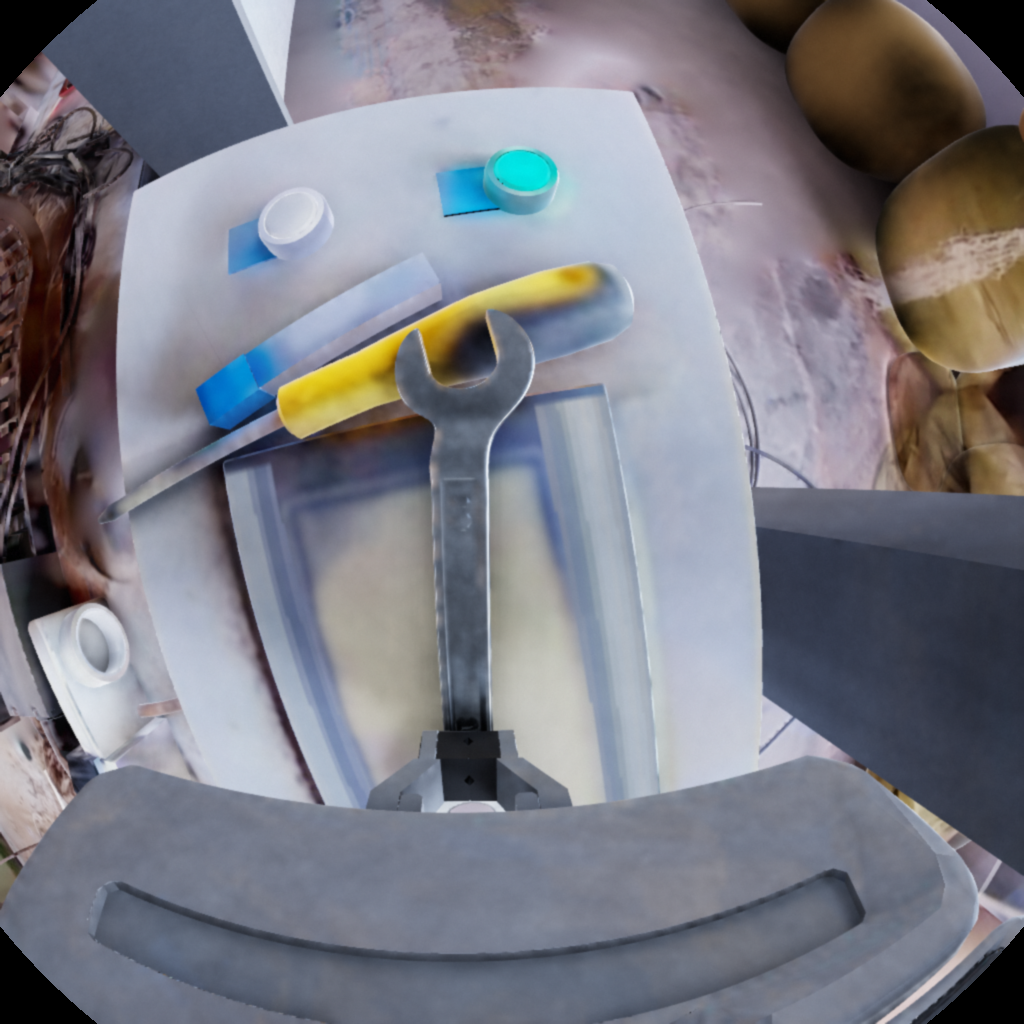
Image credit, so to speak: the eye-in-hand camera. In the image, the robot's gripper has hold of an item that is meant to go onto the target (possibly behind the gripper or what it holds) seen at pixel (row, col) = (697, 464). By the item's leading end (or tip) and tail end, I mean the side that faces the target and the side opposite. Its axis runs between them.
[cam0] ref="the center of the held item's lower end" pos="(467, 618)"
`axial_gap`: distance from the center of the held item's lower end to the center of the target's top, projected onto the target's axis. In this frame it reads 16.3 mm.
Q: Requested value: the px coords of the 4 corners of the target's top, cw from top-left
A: (219, 460), (607, 380), (663, 835), (369, 890)
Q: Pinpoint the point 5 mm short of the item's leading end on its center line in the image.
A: (467, 624)
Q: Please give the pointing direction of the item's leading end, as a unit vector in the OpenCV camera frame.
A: [-0.08, -0.13, 0.99]
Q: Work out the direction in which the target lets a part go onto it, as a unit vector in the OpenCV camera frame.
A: [-0.10, -0.06, 0.99]
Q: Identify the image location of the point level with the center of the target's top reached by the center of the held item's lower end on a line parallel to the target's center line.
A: (467, 604)
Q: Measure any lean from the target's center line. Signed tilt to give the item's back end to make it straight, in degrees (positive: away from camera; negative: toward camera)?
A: -3.9°
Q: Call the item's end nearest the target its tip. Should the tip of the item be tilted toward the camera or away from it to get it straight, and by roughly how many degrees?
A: Away from the camera, 3.9°
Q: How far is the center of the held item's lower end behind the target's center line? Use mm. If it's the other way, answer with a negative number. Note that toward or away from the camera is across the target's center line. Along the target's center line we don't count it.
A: -35
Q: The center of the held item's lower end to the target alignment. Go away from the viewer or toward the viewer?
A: Away
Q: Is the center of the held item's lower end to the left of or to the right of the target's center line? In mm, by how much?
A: 1 mm right
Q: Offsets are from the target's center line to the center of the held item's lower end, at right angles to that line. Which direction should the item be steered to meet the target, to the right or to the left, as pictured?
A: It should be steered to the left.
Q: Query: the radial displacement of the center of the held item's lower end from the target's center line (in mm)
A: 35
